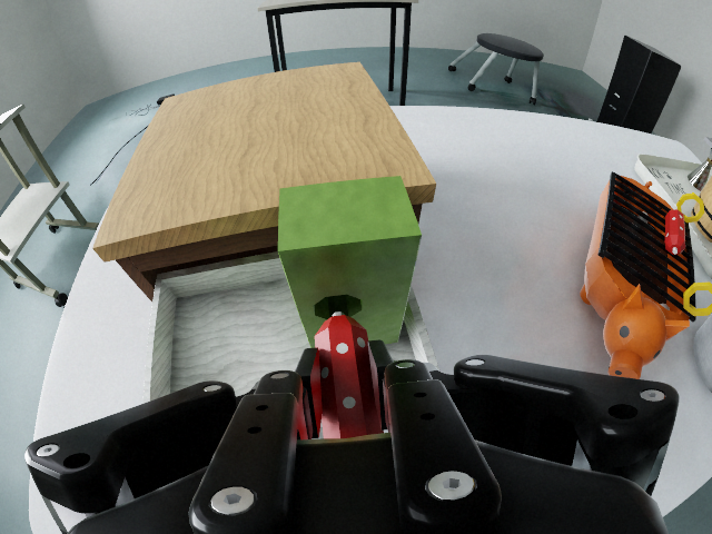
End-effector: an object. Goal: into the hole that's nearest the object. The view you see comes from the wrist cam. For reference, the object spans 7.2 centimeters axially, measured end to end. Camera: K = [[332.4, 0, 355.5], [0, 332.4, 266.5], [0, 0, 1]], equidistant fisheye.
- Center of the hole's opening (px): (337, 308)
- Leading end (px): (338, 314)
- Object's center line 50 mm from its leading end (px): (352, 424)
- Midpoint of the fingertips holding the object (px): (345, 367)
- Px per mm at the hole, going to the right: 2.1
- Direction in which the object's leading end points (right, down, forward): [-0.13, -0.77, 0.62]
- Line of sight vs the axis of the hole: 61 degrees
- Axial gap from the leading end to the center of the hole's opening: 5.1 mm
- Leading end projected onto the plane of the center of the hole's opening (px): (337, 304)
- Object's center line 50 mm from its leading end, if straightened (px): (352, 425)

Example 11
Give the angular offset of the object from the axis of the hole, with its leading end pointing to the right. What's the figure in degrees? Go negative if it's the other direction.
0

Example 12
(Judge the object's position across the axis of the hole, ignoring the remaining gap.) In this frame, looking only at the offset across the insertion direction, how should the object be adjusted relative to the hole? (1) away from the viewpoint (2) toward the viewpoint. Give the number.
1

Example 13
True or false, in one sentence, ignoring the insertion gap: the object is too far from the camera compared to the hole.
False, it is not too far from the camera.
